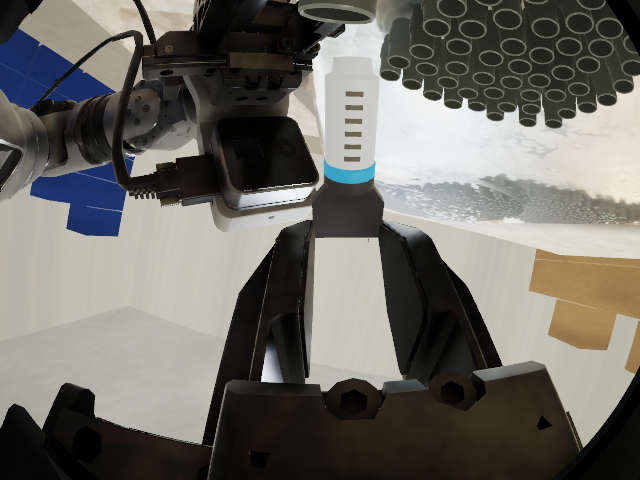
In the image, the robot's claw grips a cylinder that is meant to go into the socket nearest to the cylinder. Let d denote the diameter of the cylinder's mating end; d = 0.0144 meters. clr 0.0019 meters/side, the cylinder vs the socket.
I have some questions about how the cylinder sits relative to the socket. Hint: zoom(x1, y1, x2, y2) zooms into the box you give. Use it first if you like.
zoom(180, 0, 480, 300)
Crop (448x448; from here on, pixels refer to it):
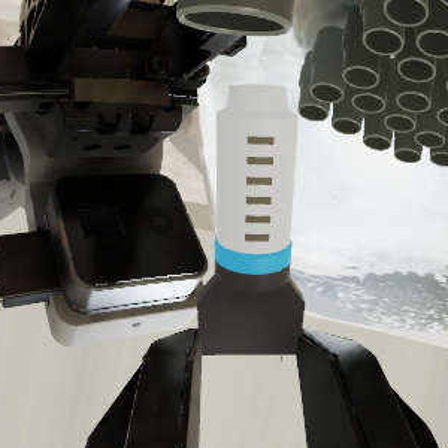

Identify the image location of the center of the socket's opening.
[233, 24]

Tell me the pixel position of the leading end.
[257, 86]

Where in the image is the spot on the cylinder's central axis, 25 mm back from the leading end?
[254, 215]

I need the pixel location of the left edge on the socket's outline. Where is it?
[182, 20]

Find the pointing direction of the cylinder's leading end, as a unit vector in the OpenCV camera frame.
[-0.01, -0.78, -0.63]

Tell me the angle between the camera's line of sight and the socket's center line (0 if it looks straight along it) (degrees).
78

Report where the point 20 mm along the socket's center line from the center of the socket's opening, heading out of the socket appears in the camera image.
[222, 126]

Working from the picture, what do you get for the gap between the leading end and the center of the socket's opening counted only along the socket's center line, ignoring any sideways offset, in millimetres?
11.9

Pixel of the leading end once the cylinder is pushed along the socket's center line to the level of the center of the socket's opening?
[265, 23]

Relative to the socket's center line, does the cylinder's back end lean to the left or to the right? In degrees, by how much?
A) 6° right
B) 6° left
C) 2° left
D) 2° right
A

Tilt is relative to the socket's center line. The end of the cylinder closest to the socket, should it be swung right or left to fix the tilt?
It should be swung right.

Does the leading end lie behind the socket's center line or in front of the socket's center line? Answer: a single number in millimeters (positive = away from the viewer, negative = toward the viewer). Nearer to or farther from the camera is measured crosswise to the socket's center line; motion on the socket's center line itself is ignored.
-3.8

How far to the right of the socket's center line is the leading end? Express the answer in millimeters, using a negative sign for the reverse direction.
+5.4

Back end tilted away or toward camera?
away

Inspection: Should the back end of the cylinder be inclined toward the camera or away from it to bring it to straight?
The back end should be inclined 9° toward the camera.
